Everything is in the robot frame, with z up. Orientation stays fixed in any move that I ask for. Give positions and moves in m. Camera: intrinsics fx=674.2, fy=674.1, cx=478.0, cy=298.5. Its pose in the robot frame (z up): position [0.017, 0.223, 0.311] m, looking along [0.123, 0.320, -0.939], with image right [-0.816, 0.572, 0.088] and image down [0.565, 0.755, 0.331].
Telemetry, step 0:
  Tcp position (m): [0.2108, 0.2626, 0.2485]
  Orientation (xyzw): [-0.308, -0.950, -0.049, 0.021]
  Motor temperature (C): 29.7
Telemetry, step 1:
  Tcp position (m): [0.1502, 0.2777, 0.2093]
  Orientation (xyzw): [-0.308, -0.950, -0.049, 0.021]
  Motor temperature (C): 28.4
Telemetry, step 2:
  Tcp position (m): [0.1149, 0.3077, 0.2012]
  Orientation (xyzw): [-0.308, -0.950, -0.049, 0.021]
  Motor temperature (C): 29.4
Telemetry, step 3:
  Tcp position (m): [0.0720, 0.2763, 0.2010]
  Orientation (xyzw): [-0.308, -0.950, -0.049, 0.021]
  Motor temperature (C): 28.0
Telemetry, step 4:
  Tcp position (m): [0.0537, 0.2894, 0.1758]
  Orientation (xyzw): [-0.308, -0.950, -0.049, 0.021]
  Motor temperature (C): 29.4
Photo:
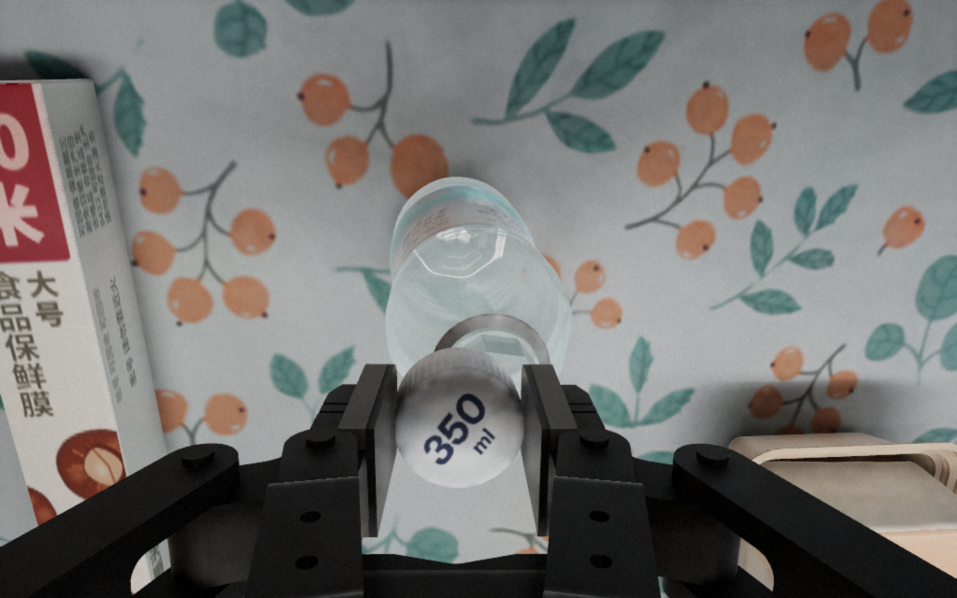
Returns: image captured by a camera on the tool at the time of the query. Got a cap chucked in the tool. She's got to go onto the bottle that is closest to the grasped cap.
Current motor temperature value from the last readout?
29.4 C

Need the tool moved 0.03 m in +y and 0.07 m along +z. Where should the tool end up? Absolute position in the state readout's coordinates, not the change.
[0.0537, 0.3194, 0.2458]
